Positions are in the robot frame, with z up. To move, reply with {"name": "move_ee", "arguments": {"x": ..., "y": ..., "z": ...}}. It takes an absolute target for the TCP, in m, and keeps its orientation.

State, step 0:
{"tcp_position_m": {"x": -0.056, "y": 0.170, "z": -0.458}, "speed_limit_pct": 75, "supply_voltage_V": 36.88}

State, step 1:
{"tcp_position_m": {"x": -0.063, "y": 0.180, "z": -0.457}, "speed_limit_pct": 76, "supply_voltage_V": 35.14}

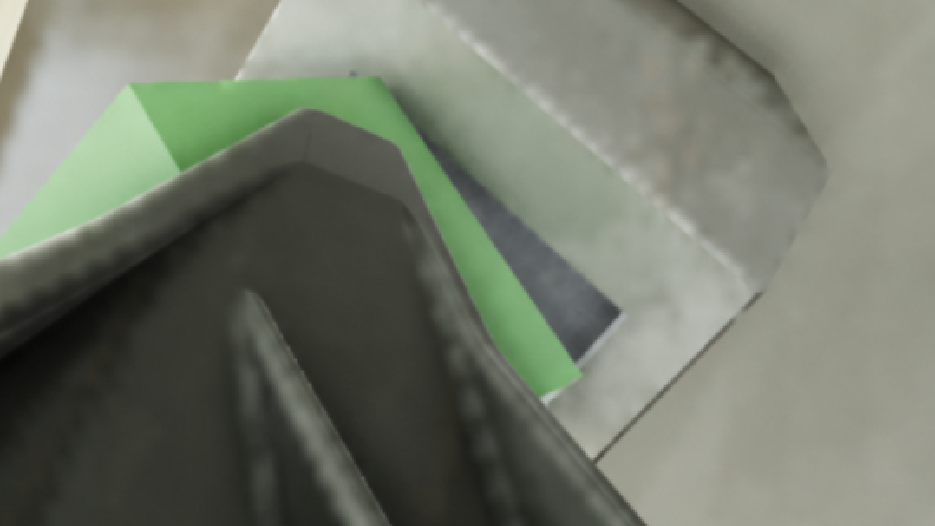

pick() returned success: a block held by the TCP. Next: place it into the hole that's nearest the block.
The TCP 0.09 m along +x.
{"name": "move_ee", "arguments": {"x": 0.027, "y": 0.180, "z": -0.457}}
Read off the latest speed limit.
76%
